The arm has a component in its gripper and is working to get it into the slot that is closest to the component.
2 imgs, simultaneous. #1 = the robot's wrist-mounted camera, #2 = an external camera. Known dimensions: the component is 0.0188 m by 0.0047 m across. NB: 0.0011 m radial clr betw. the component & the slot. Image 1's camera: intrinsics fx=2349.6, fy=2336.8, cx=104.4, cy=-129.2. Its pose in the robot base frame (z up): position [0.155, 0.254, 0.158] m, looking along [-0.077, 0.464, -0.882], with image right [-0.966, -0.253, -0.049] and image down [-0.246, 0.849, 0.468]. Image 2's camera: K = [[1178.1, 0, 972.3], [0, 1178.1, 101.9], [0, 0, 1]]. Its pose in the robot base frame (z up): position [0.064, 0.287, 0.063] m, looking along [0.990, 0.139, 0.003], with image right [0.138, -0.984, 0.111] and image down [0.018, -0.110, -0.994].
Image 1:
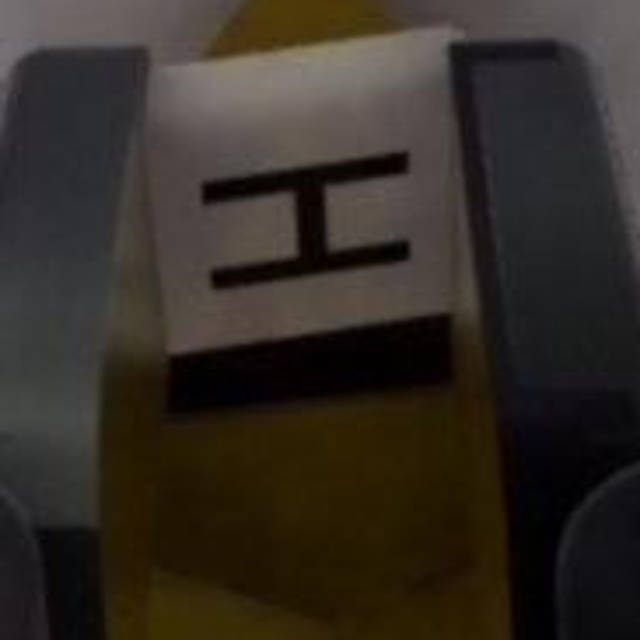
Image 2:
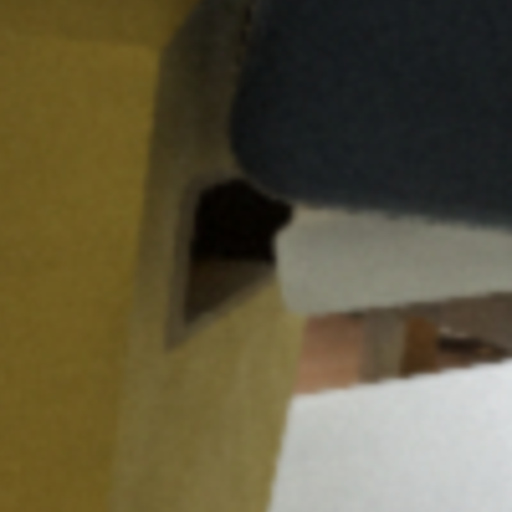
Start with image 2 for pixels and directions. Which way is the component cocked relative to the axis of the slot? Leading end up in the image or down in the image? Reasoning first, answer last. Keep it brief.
Leading end at x=326, y=229
10 mm back along its center line: x=504, y=210
If it were straight, that would be at x=506, y=241
The difference has a component of 31.4 px up in the image
At about 16.47 px/mm, that's 31.4 / 16.47 = 1.9 mm
Its rear end leans asin(1.9 / 10) = 11° that way, so its leading end points down in the image
So: down
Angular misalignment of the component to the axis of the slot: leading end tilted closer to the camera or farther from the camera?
farther
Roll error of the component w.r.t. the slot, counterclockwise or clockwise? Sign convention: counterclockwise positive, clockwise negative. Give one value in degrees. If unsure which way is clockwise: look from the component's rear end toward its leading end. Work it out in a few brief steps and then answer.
Across its leading end, its midline runs from x=319, y=191 to x=333, y=268
Matched to the slot, that would run from x=321, y=190 to x=331, y=269
So it's rolled about 8° counterclockwise
So: 8
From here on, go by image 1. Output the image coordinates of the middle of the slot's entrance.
x=318, y=358
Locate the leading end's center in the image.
x=311, y=307
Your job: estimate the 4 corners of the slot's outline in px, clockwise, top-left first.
x=142, y=340, x=494, y=298, x=506, y=376, x=138, y=418
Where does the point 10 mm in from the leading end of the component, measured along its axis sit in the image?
x=304, y=189
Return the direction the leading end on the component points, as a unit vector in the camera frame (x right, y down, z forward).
[0.09, 0.77, 0.64]
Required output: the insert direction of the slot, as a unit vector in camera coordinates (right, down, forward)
[0.19, 0.87, 0.45]
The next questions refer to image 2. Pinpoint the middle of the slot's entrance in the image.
x=249, y=231
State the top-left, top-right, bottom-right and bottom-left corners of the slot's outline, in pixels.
x=197, y=190, x=299, y=159, x=288, y=262, x=181, y=329
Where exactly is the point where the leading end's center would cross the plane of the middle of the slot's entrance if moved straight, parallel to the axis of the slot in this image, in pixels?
x=249, y=224
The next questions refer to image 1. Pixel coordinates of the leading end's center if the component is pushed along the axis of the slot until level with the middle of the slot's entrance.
x=321, y=362
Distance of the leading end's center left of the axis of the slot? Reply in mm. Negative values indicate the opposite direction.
-0.1
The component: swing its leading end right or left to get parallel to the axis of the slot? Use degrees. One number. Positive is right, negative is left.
5
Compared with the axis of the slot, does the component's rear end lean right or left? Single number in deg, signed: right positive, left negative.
5
